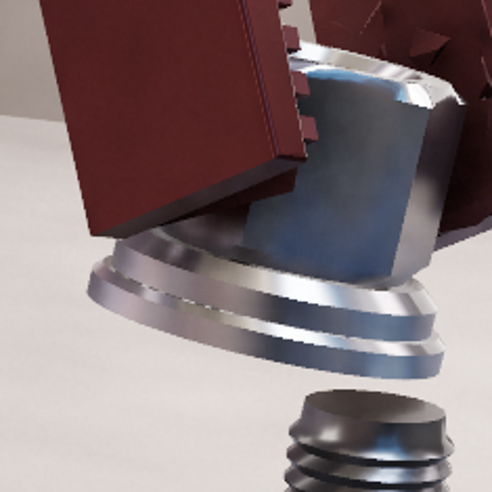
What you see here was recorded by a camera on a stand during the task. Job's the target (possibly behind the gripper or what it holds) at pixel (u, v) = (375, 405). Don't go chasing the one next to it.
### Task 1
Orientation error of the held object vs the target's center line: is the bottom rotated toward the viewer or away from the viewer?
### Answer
Toward
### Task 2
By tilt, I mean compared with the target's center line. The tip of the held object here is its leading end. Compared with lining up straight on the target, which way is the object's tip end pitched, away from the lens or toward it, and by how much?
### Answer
Toward the lens, 2.7°
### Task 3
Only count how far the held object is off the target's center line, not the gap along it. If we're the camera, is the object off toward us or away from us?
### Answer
away from us
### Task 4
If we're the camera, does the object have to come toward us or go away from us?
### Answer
toward us
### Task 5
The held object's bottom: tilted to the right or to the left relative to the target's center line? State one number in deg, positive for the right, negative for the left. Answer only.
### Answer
-6.9
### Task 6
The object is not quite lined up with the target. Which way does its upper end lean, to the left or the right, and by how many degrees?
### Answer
To the right, 6.9°
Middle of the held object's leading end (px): x=264, y=330
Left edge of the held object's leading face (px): x=86, y=289
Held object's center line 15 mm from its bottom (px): x=302, y=166
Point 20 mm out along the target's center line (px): x=400, y=182
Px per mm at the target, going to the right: 11.4
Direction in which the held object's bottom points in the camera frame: [-0.24, 0.97, 0.11]
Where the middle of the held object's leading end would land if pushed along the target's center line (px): x=258, y=382
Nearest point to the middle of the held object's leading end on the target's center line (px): x=381, y=353
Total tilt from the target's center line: 7.4°
